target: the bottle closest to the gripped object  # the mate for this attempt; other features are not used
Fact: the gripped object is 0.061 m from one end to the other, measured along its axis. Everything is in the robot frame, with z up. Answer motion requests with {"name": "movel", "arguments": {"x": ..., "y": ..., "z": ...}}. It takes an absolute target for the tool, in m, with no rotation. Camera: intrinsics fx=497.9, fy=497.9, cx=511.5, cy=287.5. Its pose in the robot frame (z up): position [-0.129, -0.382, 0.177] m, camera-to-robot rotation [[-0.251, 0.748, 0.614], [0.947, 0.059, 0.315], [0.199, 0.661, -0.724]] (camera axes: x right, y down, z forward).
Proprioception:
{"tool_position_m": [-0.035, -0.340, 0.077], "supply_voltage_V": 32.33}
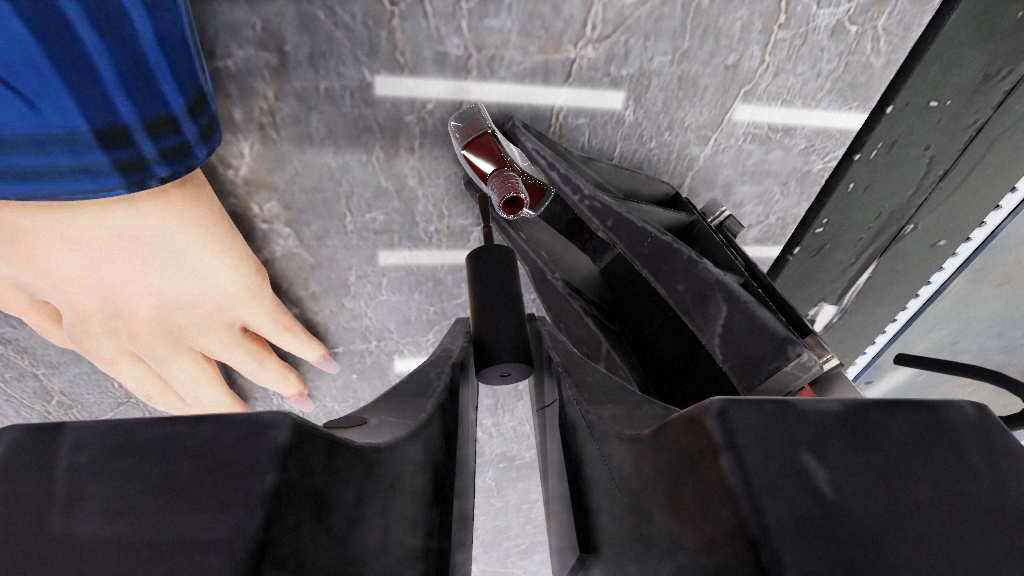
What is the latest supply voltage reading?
32.33 V
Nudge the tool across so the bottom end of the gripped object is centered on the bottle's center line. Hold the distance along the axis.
{"name": "movel", "arguments": {"x": -0.032, "y": -0.329, "z": 0.077}}
